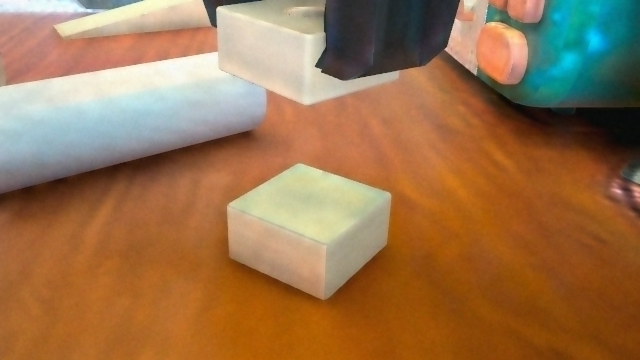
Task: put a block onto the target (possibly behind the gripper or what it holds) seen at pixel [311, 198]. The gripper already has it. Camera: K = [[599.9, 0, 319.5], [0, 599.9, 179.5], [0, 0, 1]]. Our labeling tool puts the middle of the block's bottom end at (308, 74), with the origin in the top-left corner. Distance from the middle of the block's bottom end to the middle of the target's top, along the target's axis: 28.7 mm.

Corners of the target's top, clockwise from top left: (223, 204), (298, 161), (394, 192), (327, 245)
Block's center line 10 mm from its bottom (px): (309, 31)
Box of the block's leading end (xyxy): [216, 50, 400, 107]
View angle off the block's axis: 72.4°
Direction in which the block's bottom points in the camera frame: [-0.04, 0.89, 0.46]
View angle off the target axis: 61.1°
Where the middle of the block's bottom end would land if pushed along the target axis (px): (305, 184)
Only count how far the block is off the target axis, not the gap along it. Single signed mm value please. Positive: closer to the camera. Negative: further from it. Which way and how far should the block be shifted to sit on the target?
7
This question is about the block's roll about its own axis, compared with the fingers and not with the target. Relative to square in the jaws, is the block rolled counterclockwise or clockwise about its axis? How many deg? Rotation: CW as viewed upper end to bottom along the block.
2.6° counterclockwise
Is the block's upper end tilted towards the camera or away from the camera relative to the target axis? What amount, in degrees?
0.4° towards
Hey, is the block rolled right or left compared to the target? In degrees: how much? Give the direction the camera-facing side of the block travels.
12.5° left
